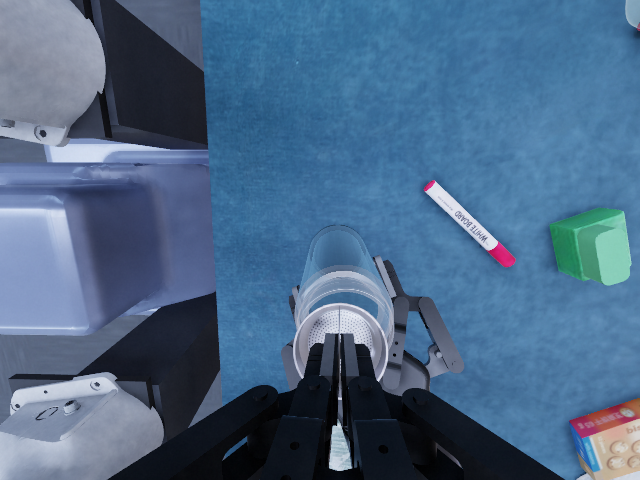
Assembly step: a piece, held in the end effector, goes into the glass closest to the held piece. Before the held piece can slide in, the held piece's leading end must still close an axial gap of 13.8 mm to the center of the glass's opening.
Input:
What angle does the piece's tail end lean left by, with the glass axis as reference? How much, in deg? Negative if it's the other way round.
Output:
0

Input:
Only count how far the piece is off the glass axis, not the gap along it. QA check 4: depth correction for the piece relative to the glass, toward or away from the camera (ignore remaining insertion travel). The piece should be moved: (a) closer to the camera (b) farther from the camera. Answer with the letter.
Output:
b

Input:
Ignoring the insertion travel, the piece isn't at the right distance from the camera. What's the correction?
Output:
Move it farther from the camera.

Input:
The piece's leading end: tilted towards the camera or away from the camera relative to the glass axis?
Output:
Away

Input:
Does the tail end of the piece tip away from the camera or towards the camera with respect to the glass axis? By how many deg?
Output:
Towards, 16°

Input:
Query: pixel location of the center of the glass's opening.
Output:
[345, 332]

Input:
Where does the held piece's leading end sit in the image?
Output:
[339, 342]

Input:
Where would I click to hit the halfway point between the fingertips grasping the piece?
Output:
[339, 357]

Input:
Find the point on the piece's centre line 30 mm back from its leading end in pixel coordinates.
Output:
[340, 362]

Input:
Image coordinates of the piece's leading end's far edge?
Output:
[343, 379]

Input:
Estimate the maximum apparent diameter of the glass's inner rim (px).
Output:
88 px

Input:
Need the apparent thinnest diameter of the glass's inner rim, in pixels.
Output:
78 px

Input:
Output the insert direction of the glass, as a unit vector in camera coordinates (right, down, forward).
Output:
[0.03, -0.23, 0.97]

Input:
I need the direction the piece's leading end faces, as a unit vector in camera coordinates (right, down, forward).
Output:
[0.06, 0.05, 1.00]

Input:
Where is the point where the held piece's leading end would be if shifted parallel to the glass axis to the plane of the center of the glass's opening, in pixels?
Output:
[339, 329]
